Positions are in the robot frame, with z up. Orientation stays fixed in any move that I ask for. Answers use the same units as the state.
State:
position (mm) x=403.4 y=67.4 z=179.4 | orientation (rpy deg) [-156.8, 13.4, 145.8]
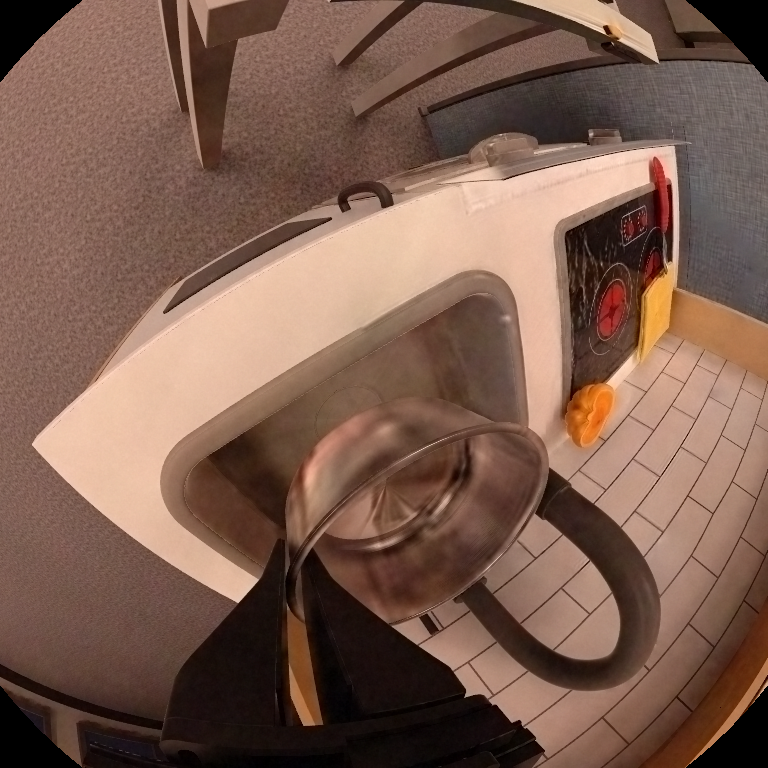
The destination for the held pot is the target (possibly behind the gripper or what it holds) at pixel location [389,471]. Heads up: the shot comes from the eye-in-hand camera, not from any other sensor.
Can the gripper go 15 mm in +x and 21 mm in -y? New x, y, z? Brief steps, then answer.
Now at x=403.4 y=67.4 z=179.4
Move by x=15.0 y=-21.0 z=0.0
x: 403.4 + 15.0 = 418.4
y: 67.4 - 21.0 = 46.4
z: 179.4 + 0.0 = 179.4
Final answer: x=418.4 y=46.4 z=179.4
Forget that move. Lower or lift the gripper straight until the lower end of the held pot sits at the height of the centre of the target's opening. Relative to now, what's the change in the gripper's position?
x=0.0 y=0.0 z=-34.6
